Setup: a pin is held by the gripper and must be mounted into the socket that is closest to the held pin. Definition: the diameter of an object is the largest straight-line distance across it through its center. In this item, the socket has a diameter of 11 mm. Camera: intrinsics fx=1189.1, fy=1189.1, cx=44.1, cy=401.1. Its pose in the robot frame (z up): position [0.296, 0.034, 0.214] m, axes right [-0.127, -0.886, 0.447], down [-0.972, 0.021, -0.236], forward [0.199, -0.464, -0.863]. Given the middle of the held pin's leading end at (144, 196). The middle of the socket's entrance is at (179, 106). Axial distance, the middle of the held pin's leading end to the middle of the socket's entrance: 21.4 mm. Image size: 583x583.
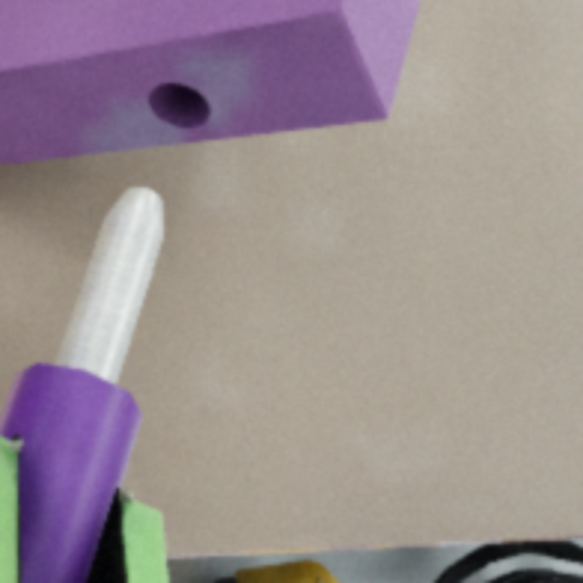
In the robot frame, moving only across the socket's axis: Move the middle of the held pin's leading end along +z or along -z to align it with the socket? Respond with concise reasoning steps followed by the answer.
Move right ≈ 0.2 mm, along [-0.46, -0.81, 0.35]
Move to the far side ≈ 2.0 mm, along [-0.17, -0.31, -0.94]
z: 0.2 × 0.35 + 2.0 × -0.94 = -1.8 mm
Answer: -z
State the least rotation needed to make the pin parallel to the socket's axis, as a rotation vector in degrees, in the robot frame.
[1, 3, -3]
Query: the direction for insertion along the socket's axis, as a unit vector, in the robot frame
[0.87, -0.49, 0.00]
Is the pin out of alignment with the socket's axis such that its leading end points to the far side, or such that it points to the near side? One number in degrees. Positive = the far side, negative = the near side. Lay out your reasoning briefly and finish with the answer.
If it were straight, the pin would be seen about 55° from end-on
It's seen about 59° from end-on
Its back end leans 59 - 55 = 4° to the far side, so its leading end points to the near side
Answer: -4
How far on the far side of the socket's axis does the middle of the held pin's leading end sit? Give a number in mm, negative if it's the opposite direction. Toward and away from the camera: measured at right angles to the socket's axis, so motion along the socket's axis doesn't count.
-2.0
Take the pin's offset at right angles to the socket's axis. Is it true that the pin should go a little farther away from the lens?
Yes
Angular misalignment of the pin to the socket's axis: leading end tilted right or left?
left
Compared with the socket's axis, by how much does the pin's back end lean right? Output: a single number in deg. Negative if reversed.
2
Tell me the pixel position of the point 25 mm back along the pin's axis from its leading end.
(100, 329)
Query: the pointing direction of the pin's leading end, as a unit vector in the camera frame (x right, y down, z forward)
[0.30, -0.89, 0.34]
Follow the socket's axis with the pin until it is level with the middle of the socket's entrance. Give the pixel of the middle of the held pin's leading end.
(180, 98)
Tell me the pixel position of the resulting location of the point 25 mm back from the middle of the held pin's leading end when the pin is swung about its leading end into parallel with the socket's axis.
(97, 322)
